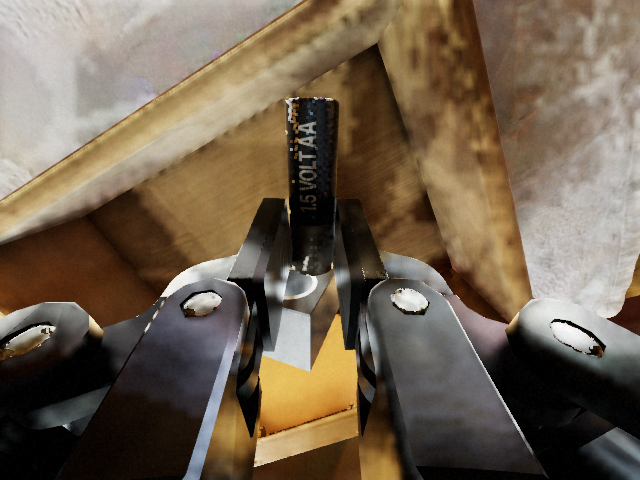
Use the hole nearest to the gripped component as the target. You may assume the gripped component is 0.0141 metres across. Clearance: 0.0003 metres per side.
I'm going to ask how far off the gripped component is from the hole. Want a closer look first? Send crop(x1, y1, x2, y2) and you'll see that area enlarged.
crop(190, 120, 420, 350)
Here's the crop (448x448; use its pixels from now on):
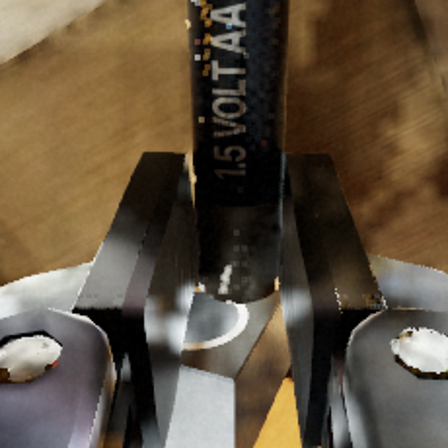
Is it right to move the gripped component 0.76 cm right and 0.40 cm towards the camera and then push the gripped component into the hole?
No. That move goes the wrong way. Move the gripped component 0.76 cm left and 0.40 cm towards the camera. Then guide it straight in.
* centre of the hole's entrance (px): (195, 315)
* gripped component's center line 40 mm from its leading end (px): (238, 45)
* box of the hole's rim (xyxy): [150, 291, 239, 343]
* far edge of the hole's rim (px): (196, 291)
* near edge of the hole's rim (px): (193, 343)
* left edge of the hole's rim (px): (151, 316)
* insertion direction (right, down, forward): [-0.02, 0.90, 0.44]
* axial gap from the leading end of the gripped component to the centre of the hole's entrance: 0.24 cm
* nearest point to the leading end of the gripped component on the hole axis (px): (194, 303)
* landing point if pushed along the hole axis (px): (239, 300)
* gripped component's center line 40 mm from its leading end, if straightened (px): (240, 45)
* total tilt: 1 deg
